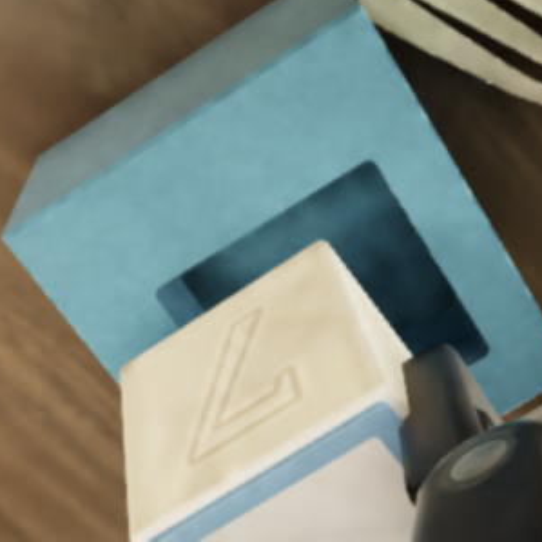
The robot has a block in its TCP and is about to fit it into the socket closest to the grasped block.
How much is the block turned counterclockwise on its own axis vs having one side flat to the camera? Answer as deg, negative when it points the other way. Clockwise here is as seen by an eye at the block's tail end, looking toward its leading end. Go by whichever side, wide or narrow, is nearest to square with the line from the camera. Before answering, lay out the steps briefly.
Across its leading end, its midline runs from (188, 440) to (384, 316)
Square to the camera, that would run from (171, 413) to (397, 345)
So it's rolled about 20° counterclockwise
=> 20
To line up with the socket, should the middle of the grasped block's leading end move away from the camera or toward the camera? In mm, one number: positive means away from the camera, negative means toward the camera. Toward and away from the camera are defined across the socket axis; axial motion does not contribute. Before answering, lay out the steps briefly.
Leading end at (284, 379), socket at (326, 322)
Gap along the axis ≈ 9.5 mm
Pushed straight in, it lands at (277, 346)
Its miss has a component of 10.0 px away from the camera
Scale that way ≈ 6.64 px/mm
Offset = 10.0 / 6.64 = 1.5 mm
=> -1.5
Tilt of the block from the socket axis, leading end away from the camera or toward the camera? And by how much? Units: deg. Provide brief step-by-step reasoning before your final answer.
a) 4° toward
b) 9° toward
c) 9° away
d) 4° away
If it were straight, the block would be seen about 29° from end-on
It's seen about 38° from end-on
Its tail end leans 38 - 29 = 9° away from the camera, so its leading end points toward the camera
=> b
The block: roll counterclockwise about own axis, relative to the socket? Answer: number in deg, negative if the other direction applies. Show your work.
Across its leading end, its midline runs from (188, 440) to (384, 316)
Matched to the socket, that would run from (186, 437) to (386, 319)
So it's rolled about 2° counterclockwise
=> 2
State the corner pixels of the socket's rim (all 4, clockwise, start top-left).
(151, 292), (370, 155), (492, 352), (287, 471)
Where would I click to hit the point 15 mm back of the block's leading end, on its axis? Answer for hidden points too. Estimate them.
(307, 458)
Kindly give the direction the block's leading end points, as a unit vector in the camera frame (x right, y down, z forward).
[-0.14, -0.49, 0.86]
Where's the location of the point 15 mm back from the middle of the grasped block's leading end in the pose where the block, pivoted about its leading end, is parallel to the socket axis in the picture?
(297, 443)
